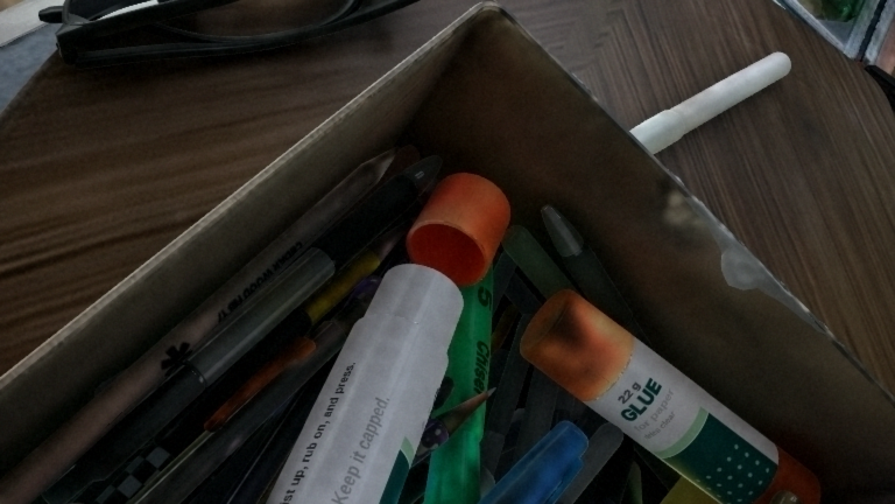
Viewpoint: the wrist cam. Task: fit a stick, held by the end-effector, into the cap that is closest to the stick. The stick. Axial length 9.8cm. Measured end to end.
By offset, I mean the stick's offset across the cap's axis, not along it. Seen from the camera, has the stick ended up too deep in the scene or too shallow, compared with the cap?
Too shallow
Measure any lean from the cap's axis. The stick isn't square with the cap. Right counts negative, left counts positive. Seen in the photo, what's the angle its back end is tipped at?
-4°
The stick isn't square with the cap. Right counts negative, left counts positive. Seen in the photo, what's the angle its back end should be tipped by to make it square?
4°
